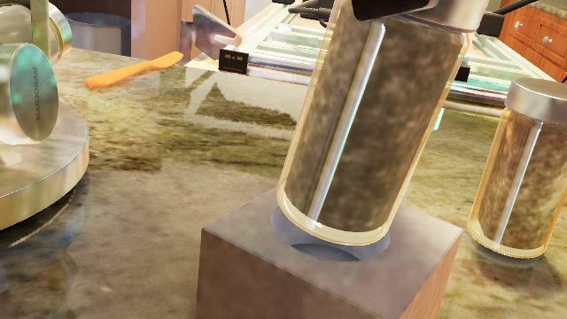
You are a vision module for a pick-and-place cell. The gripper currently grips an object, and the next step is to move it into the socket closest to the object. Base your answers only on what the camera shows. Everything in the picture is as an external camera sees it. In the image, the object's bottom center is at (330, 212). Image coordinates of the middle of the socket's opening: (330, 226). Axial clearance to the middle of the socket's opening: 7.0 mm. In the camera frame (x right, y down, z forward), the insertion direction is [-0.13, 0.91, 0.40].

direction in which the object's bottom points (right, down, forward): [-0.26, 0.86, 0.44]
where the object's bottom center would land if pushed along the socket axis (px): (327, 228)
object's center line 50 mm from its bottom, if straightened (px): (354, 84)
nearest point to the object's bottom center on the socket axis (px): (333, 210)
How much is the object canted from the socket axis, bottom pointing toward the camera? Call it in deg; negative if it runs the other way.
-2
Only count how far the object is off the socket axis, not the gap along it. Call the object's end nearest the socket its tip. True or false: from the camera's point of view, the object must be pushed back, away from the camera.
True
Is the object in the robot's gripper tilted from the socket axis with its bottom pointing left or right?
left
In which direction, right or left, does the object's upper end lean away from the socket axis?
right
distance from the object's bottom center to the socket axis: 0.0021 m
